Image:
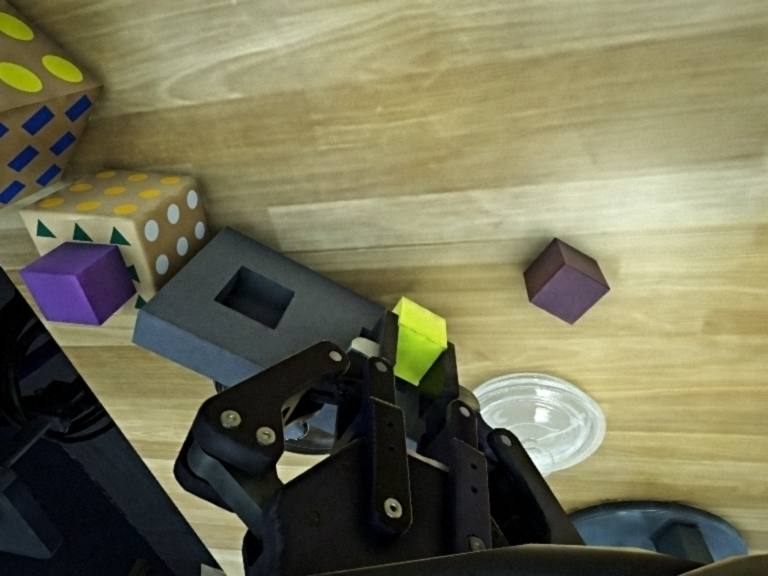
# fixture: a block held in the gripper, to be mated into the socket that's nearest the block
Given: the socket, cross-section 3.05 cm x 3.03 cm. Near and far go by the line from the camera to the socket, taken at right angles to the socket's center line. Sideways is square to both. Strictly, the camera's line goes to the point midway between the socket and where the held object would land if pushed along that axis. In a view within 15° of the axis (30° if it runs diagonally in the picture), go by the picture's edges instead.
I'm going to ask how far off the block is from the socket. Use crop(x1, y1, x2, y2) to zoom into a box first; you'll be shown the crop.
crop(310, 300, 440, 430)
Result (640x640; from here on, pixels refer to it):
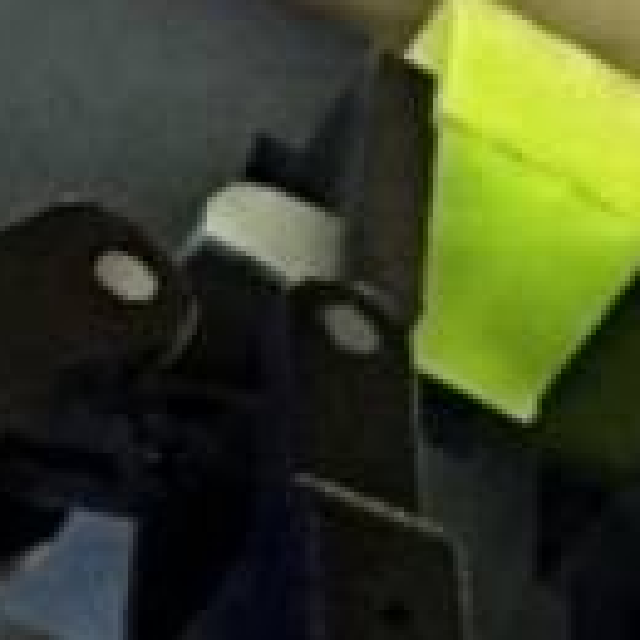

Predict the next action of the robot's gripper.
Tilt the block's back end 8° towards the camera, pivoting on its leading end. Shift the block 5 mm left. Then push it straight in.

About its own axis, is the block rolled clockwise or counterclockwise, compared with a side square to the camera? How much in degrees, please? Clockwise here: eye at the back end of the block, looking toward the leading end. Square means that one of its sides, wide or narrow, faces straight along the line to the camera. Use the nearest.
Counterclockwise, 17°
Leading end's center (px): (423, 291)
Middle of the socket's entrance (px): (358, 288)
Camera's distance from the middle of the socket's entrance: 22.2 cm
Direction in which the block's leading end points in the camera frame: [-0.49, 0.76, 0.43]
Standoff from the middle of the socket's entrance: 5 mm
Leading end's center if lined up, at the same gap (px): (381, 257)
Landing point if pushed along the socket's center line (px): (399, 321)
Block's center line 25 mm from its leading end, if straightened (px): (548, 133)
